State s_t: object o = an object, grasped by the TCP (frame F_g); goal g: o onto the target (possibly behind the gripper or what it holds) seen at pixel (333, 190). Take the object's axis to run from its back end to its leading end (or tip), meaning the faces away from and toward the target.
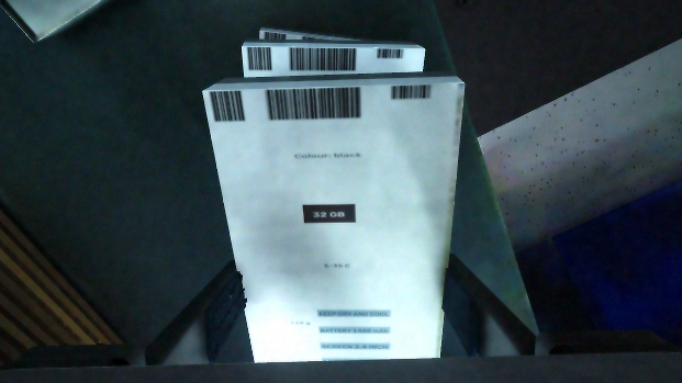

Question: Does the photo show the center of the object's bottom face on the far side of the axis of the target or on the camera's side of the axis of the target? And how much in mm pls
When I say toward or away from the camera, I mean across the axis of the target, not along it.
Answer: far side, 3.4 mm
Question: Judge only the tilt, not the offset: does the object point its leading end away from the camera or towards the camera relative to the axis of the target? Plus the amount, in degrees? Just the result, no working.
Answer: away, 4.8 degrees
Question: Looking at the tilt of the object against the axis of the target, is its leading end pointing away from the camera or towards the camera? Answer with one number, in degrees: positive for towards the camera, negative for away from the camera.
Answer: -4.8
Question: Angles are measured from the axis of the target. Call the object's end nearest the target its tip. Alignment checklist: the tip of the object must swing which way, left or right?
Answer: left
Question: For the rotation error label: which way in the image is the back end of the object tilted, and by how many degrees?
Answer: Left, 9.9°
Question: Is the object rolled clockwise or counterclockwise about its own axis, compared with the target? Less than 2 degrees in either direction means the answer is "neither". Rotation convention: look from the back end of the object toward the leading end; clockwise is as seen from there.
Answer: counterclockwise
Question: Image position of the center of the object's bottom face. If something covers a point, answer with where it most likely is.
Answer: [343, 242]
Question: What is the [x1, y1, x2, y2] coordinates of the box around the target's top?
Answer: [240, 45, 426, 298]
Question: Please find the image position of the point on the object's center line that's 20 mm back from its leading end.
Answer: [341, 268]
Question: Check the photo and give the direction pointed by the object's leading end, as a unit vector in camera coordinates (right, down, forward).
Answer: [0.05, -0.44, 0.90]
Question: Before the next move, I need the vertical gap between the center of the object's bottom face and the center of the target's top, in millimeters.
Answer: 45.7 mm
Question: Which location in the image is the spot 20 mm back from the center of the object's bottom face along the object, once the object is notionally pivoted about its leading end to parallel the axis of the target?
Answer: [350, 269]
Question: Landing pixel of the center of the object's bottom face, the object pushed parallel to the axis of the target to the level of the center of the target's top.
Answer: [332, 196]
